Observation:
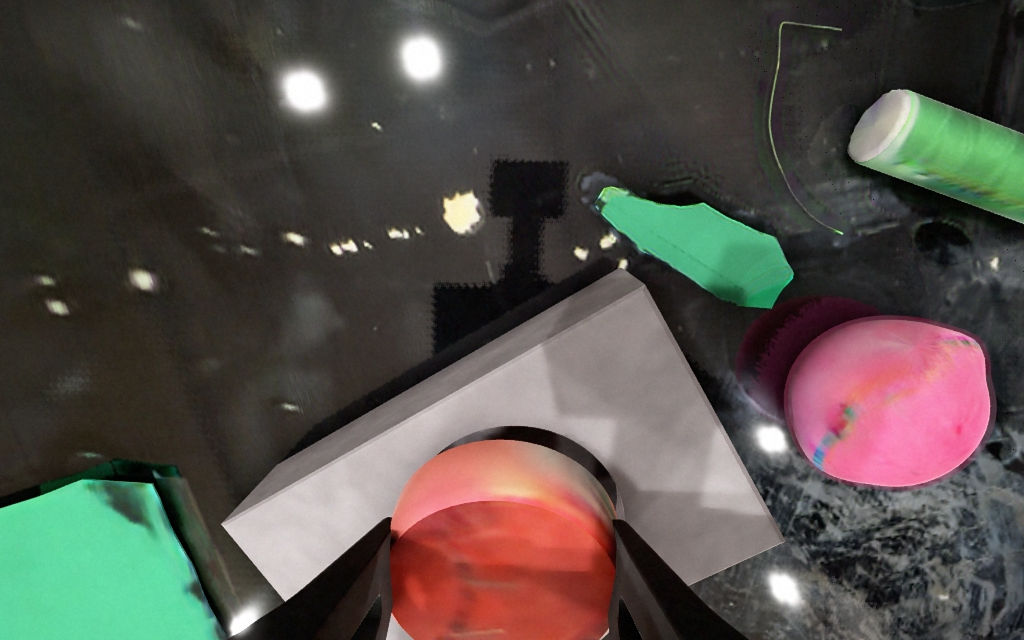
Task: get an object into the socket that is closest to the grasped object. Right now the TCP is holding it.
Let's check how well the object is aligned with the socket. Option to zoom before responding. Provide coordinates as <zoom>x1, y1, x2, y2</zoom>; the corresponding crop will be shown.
<zoom>320, 250, 710, 640</zoom>
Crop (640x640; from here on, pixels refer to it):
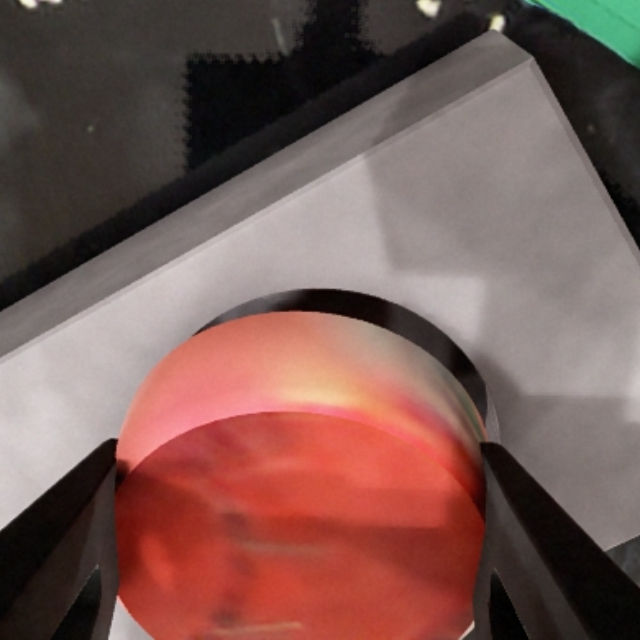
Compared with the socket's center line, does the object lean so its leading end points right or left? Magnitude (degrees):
1 degree right
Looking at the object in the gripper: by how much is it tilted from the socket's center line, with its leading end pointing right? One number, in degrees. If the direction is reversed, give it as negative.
1
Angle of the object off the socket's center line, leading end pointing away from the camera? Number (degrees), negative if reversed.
-8
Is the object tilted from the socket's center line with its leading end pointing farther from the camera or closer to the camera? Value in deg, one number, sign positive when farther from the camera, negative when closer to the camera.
-8
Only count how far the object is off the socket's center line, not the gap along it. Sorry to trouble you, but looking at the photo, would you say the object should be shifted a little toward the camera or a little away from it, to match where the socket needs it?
away
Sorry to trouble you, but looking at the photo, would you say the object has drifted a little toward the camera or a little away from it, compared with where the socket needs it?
toward
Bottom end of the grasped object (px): (304, 454)
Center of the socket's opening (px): (321, 451)
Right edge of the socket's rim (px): (499, 462)
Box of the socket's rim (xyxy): [146, 288, 499, 598]
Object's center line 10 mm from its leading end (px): (300, 511)
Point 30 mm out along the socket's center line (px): (315, 615)
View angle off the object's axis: 45 degrees
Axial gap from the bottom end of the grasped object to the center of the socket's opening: 0.62 cm
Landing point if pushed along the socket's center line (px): (306, 428)
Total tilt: 8 degrees
